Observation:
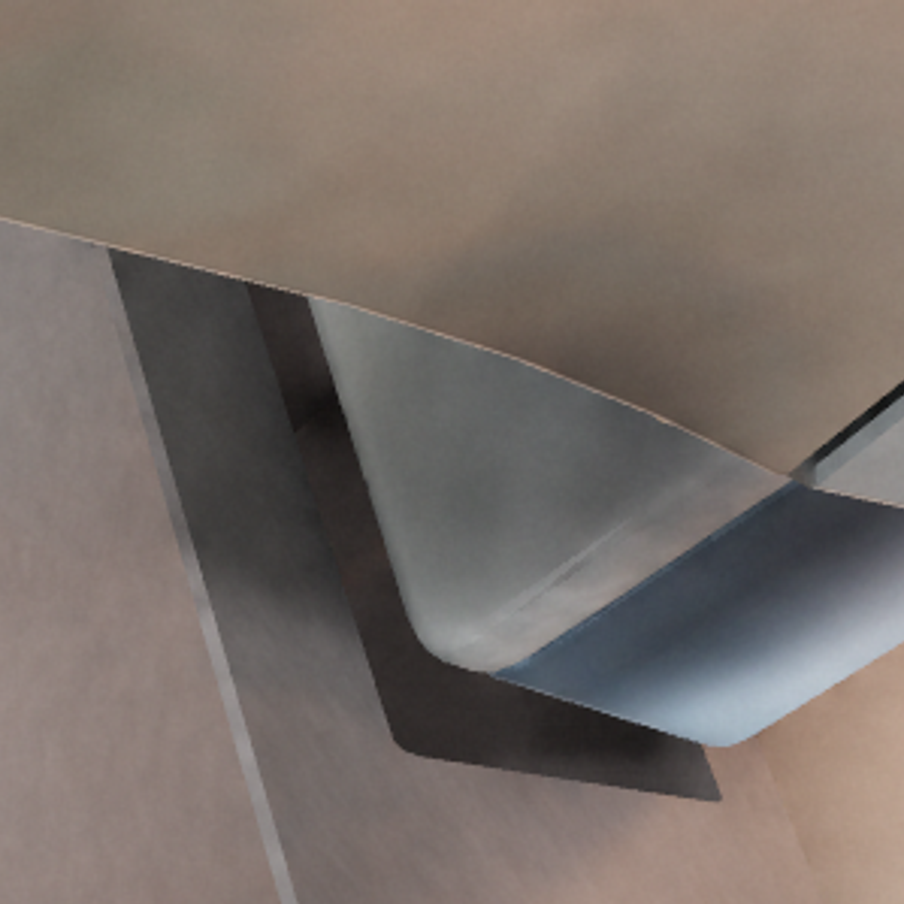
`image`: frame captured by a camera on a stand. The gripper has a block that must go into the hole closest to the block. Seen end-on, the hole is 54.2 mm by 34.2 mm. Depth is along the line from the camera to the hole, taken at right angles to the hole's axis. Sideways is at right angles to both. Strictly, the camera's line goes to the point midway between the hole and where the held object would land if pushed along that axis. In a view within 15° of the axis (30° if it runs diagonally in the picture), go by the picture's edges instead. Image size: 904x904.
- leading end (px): (467, 417)
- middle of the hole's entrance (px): (460, 460)
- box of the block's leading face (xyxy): [223, 67, 703, 757]
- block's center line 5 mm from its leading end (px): (518, 380)
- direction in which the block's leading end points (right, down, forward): [-0.79, 0.51, 0.33]
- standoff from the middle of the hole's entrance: 2.2 mm
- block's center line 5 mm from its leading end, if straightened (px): (514, 378)
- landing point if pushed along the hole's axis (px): (446, 434)
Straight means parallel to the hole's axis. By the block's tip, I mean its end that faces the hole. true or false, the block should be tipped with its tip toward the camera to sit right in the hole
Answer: false
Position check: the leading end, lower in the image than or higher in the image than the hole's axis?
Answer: higher
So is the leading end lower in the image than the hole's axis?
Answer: no
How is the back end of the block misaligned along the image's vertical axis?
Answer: Tilted down
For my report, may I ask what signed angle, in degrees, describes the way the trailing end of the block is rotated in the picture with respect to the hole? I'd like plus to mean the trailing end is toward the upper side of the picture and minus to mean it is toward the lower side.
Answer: -3°
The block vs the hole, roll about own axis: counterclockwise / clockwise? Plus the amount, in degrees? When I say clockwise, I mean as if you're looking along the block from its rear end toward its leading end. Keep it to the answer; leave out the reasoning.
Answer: 1 degree clockwise
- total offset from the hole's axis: 2.3 mm
